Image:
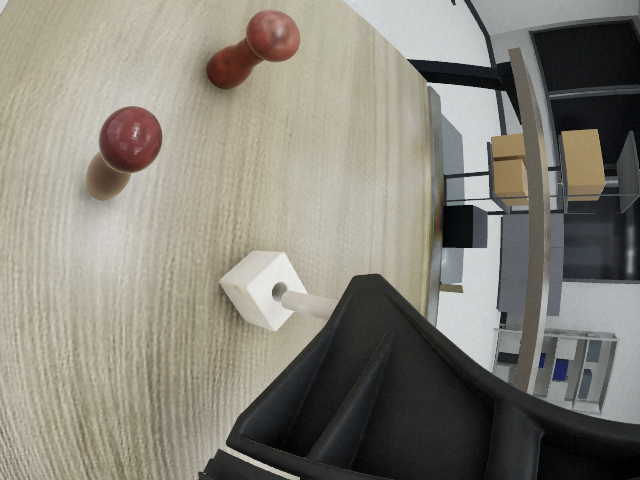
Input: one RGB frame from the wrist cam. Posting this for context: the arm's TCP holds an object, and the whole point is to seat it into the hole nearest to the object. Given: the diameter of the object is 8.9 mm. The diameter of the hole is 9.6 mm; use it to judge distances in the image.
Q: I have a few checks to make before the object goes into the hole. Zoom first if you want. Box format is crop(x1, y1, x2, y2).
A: crop(240, 250, 350, 360)
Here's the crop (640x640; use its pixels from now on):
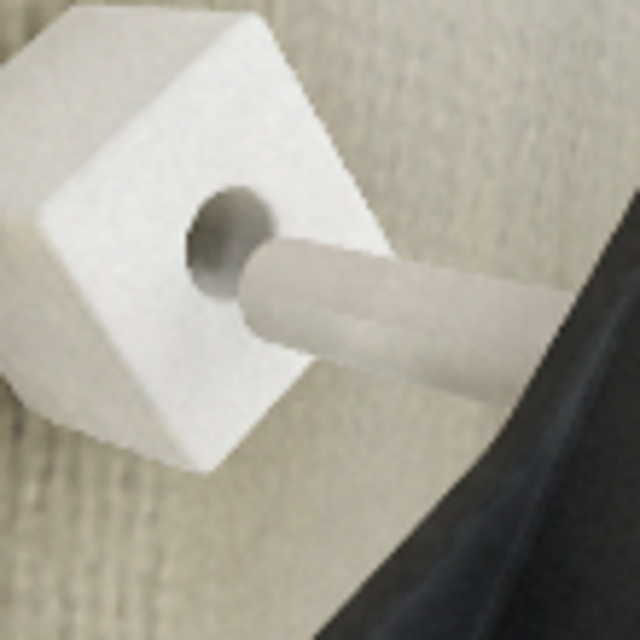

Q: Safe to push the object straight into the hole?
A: No. Move the object 2.8 mm up in the image and 3.6 mm away from the camera. Then push it straight in.
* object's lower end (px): (279, 289)
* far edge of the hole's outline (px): (280, 256)
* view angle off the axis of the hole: 40°
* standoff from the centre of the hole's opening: 10.6 mm
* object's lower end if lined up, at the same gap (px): (318, 262)
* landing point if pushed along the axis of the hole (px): (198, 271)
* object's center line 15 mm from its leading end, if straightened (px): (409, 318)
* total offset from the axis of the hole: 4.5 mm
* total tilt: 1°
